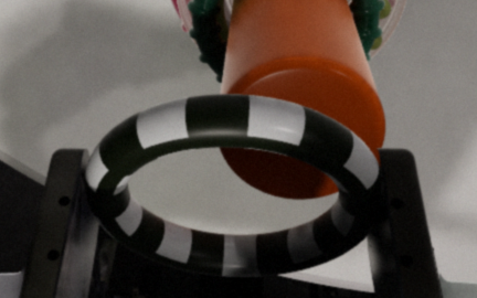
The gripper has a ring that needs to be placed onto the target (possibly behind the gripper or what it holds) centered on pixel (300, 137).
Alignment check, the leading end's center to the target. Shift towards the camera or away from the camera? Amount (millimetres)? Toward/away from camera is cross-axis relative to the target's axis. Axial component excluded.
Away, 5 mm

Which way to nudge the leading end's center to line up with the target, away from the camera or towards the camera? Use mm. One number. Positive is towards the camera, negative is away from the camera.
-5

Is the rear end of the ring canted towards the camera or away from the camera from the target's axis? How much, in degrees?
Away, 21 degrees

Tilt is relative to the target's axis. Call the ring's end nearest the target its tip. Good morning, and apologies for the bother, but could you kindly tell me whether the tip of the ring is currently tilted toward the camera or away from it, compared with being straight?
Toward

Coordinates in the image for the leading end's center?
(232, 177)

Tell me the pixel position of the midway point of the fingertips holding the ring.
(232, 156)

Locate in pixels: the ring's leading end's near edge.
(224, 87)

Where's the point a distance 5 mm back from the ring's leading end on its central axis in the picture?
(231, 198)

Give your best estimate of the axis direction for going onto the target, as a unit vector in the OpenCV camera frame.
[0.11, -0.46, 0.88]

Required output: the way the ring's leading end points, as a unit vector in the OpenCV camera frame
[0.08, -0.75, 0.65]

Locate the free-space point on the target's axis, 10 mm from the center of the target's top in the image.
(302, 161)

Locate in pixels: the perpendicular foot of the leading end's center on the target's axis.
(305, 197)

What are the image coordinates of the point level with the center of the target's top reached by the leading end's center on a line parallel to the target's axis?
(236, 119)

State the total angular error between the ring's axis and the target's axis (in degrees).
21 degrees
